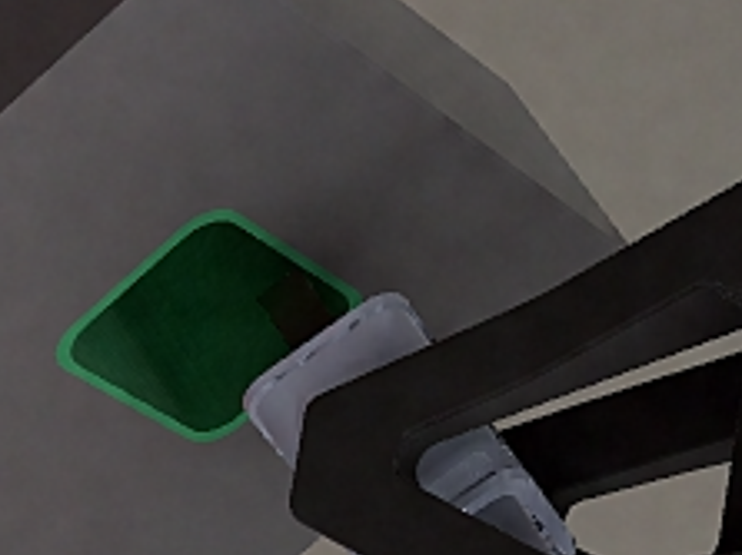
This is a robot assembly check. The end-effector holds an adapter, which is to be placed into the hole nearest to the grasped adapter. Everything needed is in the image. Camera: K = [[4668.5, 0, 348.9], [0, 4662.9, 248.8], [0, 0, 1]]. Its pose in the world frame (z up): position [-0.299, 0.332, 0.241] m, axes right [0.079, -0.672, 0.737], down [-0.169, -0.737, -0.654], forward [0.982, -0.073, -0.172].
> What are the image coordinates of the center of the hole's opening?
[212, 329]
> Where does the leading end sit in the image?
[295, 306]
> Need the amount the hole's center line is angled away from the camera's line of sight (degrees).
56°
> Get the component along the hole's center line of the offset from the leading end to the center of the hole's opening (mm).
4 mm
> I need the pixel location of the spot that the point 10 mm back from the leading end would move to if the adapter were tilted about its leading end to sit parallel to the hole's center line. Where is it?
[334, 364]
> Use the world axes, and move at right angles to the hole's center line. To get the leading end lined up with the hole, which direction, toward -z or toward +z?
-z
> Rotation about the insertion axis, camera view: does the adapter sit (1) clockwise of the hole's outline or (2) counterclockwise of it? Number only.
1
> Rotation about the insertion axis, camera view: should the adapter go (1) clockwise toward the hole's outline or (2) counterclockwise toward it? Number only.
2
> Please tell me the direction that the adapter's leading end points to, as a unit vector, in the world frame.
[0.60, 0.80, 0.00]
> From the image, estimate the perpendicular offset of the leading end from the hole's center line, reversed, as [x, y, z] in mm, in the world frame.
[-1.5, 1.2, -9.6]
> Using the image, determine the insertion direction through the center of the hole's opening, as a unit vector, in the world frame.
[0.62, 0.79, 0.00]
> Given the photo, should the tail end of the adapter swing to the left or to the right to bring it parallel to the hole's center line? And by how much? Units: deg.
0°
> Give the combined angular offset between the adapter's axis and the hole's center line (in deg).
1°
